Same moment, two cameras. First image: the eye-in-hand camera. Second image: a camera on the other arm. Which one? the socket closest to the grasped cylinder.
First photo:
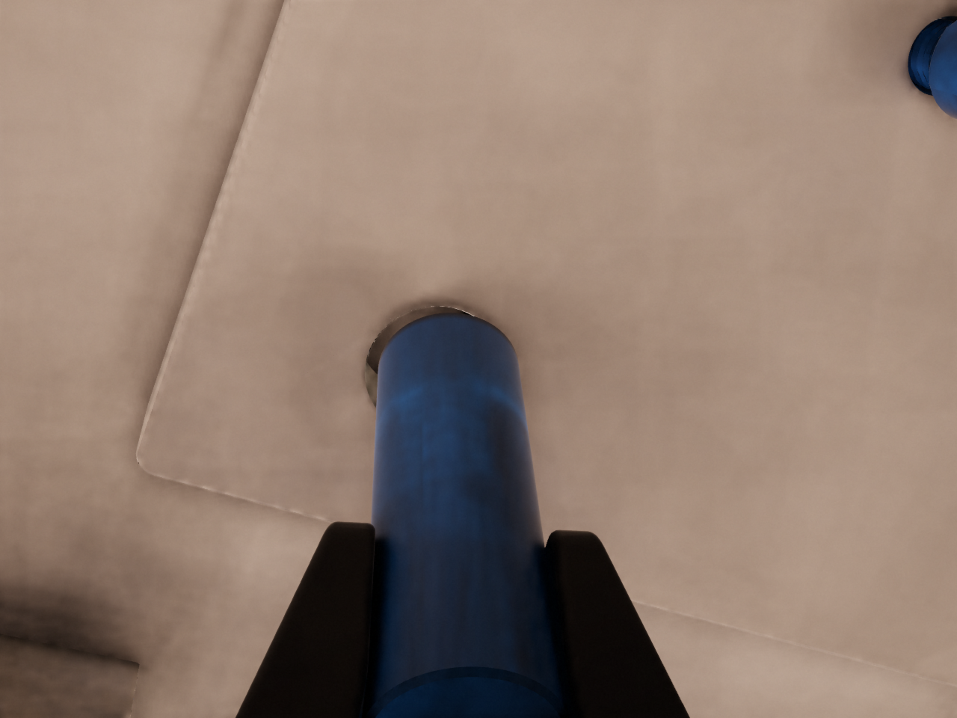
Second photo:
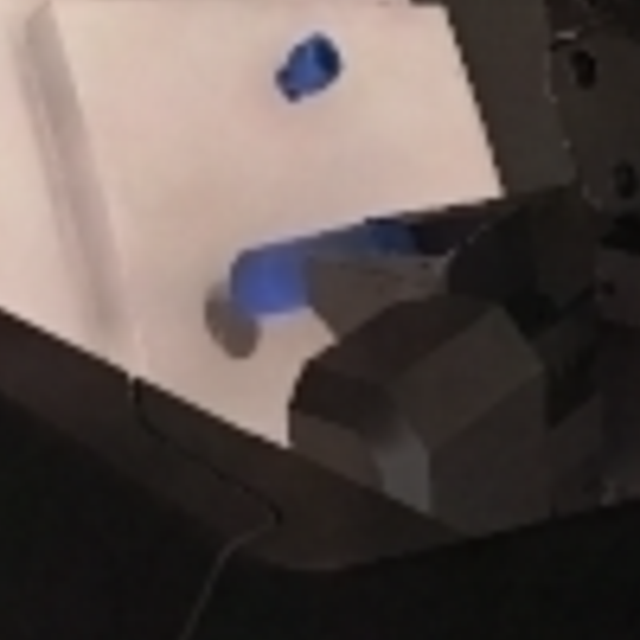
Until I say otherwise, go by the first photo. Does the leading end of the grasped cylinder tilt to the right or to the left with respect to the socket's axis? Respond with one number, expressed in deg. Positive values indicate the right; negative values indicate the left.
10
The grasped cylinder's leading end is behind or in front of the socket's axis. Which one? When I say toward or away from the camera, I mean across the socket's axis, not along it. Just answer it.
In front
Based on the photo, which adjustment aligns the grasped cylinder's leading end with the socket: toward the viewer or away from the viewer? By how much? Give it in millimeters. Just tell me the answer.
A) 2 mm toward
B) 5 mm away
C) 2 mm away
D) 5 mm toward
B
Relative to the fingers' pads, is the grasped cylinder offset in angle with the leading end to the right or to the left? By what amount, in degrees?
0 degrees
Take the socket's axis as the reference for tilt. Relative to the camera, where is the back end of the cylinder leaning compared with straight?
Away from the camera
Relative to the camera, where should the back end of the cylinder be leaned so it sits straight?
Toward the camera
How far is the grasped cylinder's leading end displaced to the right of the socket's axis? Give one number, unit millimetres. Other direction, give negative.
2
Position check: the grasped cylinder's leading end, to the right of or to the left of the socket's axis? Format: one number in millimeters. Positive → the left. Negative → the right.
-2
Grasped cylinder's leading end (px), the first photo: (448, 369)
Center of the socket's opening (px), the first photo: (434, 371)
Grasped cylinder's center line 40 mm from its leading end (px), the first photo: (462, 648)
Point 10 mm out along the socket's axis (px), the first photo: (446, 406)
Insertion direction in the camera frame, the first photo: [-0.17, -0.39, 0.90]
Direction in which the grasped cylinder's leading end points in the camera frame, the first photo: [-0.05, -0.57, 0.82]
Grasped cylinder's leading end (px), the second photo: (252, 283)
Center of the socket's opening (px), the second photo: (233, 321)
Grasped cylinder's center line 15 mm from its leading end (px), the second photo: (294, 275)
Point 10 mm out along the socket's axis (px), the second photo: (259, 306)
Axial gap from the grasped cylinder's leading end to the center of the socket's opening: 12 mm
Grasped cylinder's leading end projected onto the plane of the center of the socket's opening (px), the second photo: (222, 300)
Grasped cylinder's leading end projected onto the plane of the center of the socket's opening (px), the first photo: (434, 332)
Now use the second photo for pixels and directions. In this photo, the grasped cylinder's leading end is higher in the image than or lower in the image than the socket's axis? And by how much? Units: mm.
Higher, 5 mm
